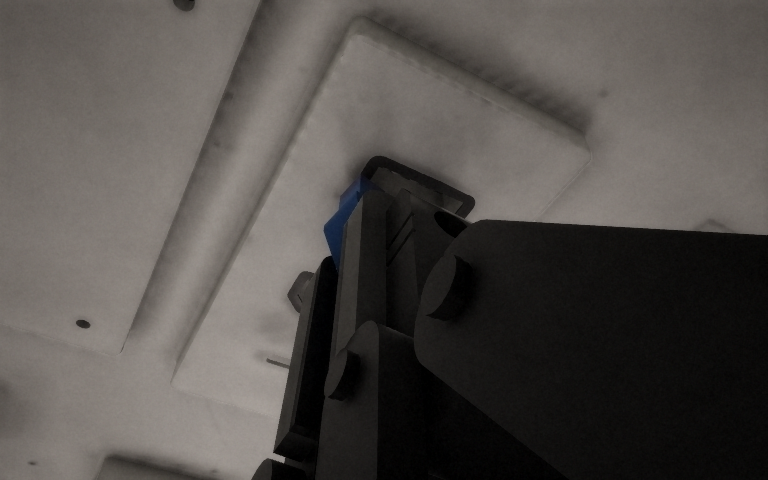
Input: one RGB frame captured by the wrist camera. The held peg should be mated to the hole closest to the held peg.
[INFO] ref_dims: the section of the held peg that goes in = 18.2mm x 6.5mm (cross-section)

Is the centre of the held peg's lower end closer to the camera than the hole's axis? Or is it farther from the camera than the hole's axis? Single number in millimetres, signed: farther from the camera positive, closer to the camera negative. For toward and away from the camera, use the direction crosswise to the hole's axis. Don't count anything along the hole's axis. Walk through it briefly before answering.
Leading end at (386, 211), hole at (413, 197)
Gap along the axis ≈ 3.9 mm
Pushed straight in, it lands at (387, 198)
Its miss has a component of 0.9 px farther from the camera
Scale that way ≈ 3.92 px/mm
Offset = 0.9 / 3.92 = 0.2 mm
Final answer: 0.2
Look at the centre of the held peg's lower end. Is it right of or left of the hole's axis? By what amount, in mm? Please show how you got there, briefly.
Leading end at (386, 211), hole at (413, 197)
Gap along the axis ≈ 3.9 mm
Pushed straight in, it lands at (387, 198)
Its miss has a component of 26.7 px left
Scale that way ≈ 5.02 px/mm
Offset = 26.7 / 5.02 = 5.3 mm
Final answer: left, 5.3 mm
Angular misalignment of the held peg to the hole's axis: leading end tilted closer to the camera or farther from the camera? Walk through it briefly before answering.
Leading end at (386, 211)
10 mm back along its center line: (387, 239)
If it were straight, that would be at (386, 246)
The difference has a component of 6.3 px closer to the camera
At about 4.02 px/mm, that's 6.3 / 4.02 = 1.6 mm
Its tail end leans asin(1.6 / 10) = 9° that way, so its leading end points farther from the camera
Final answer: farther
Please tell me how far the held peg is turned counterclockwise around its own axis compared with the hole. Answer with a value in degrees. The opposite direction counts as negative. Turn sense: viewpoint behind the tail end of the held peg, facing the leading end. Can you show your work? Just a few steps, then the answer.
Across its leading end, its midline runs from (350, 185) to (421, 236)
Matched to the hole, that would run from (345, 192) to (426, 229)
So it's rolled about 11° clockwise
Final answer: -11
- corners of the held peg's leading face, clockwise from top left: (360, 173), (432, 225), (411, 246), (339, 196)
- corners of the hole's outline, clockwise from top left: (379, 164), (465, 203), (445, 227), (361, 192)
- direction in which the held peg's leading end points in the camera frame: [0.00, -0.56, 0.83]
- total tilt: 9°
